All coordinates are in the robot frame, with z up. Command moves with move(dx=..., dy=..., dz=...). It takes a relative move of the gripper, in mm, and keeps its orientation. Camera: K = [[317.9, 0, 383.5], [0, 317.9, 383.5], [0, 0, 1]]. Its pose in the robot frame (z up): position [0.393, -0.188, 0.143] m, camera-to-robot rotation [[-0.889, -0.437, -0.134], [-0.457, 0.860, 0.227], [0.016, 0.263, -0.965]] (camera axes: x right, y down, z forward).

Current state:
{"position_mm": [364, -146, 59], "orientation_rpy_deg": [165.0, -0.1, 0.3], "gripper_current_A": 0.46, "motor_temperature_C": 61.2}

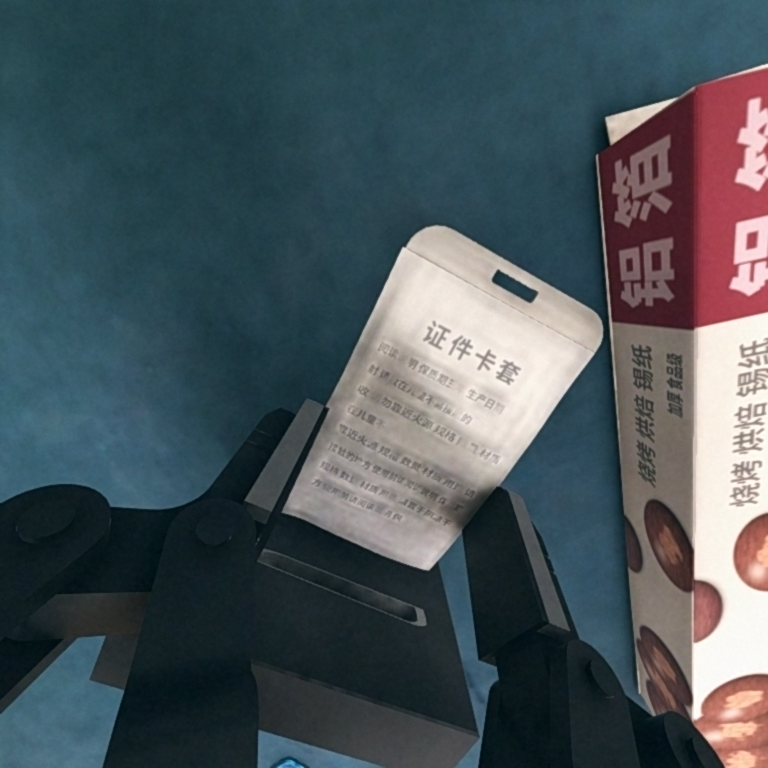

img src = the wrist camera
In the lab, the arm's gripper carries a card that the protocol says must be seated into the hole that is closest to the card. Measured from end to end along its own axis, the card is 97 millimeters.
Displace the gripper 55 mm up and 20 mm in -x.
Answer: move(dx=-20, dy=0, dz=55)

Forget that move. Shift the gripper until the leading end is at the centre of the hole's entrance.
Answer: move(dx=0, dy=13, dz=6)
